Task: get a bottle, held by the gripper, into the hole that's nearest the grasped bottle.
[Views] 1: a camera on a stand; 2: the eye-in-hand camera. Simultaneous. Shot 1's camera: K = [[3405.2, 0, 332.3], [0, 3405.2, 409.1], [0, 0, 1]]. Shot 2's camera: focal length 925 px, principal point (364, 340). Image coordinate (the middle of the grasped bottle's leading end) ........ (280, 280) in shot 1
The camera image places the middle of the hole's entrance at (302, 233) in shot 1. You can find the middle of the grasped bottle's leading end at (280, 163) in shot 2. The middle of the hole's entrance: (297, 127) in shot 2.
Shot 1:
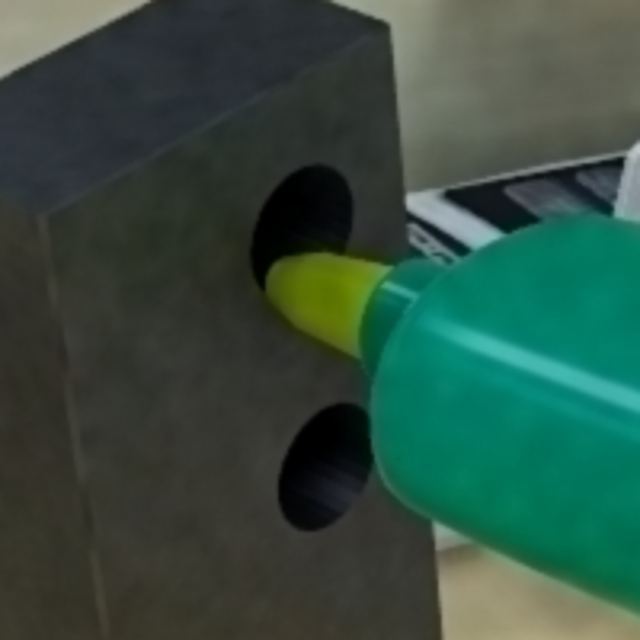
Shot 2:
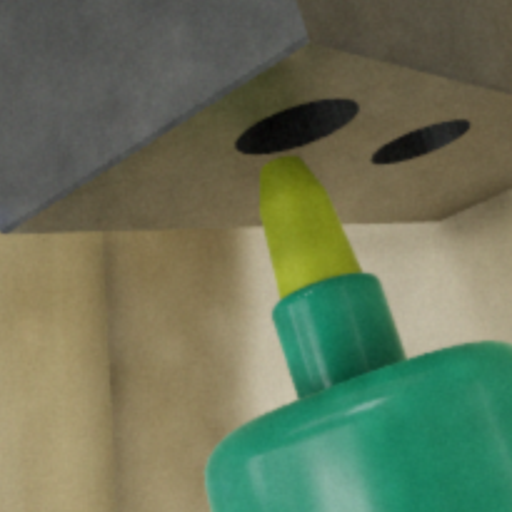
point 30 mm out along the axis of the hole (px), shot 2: (381, 372)
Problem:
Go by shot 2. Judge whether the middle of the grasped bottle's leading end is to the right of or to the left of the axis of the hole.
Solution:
left
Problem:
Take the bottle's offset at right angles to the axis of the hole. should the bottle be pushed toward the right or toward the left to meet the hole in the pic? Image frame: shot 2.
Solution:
toward the right
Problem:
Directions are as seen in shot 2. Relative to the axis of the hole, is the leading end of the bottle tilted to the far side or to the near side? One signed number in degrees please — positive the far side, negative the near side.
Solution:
4
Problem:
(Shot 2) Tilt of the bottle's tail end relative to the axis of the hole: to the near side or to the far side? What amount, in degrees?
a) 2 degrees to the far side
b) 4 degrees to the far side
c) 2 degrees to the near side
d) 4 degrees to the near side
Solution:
d
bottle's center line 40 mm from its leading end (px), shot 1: (579, 383)
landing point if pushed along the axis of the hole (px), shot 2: (275, 148)
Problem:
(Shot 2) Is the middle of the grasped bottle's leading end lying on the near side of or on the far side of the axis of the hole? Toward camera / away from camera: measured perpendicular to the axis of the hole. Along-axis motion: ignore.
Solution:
far side
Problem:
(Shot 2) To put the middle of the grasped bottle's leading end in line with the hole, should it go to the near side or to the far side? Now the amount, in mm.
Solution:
near side, 4.9 mm
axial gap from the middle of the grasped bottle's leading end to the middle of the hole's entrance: 2.0 mm
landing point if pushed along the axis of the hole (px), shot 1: (267, 274)
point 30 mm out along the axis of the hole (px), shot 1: (515, 326)
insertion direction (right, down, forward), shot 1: [-0.71, -0.34, 0.62]
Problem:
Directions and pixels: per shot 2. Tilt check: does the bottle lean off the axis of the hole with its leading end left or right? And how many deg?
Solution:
0 degrees
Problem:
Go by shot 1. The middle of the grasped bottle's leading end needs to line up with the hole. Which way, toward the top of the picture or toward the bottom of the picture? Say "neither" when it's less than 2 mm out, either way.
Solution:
up
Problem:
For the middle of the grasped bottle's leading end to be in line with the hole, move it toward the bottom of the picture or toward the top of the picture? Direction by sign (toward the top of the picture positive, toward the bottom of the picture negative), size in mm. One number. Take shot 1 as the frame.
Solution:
5.4
